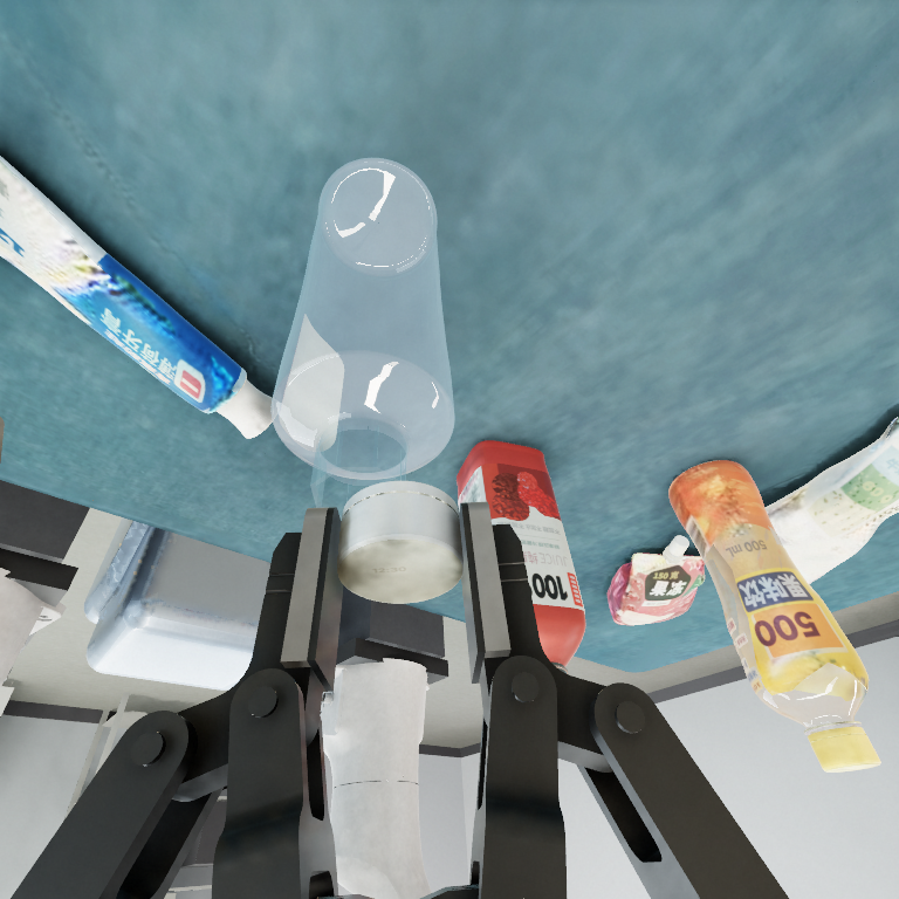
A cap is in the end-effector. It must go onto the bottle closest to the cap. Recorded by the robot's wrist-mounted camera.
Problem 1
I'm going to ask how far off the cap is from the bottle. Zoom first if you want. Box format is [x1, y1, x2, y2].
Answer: [280, 440, 540, 700]
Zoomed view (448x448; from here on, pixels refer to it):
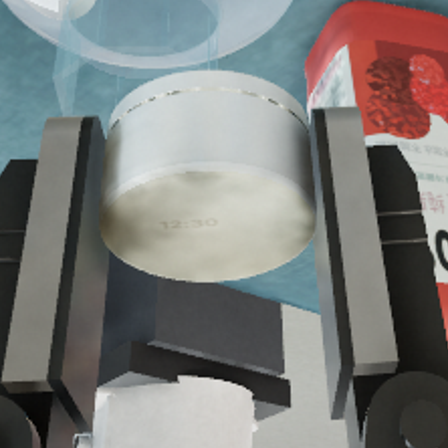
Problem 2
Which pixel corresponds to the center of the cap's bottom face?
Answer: [209, 133]
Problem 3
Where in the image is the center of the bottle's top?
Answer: [138, 96]
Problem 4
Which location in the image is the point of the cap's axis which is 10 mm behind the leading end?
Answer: [209, 188]
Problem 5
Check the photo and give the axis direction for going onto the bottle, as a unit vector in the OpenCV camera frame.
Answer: [-0.06, -0.75, 0.66]
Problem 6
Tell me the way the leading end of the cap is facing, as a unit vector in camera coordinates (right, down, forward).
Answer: [-0.06, -0.72, 0.69]
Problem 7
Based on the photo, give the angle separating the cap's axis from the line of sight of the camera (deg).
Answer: 54
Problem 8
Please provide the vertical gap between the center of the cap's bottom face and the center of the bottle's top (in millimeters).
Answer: 4.2
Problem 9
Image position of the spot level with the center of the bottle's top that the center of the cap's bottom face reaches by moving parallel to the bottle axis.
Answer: [210, 111]
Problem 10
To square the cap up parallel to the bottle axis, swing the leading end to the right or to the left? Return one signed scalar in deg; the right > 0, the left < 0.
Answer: 0
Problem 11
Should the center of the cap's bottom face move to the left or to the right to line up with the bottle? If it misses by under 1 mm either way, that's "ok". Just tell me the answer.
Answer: Left
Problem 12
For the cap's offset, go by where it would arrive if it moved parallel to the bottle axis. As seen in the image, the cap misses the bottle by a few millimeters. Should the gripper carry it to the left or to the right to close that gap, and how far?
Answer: To the left, 11.3 mm
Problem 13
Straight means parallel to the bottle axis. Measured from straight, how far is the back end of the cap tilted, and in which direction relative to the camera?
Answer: 3°, toward the camera
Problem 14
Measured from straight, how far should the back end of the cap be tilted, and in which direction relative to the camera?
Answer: 3°, away from the camera
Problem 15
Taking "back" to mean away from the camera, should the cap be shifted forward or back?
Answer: forward
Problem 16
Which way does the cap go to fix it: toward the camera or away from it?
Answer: Toward the camera, 3.6 mm.
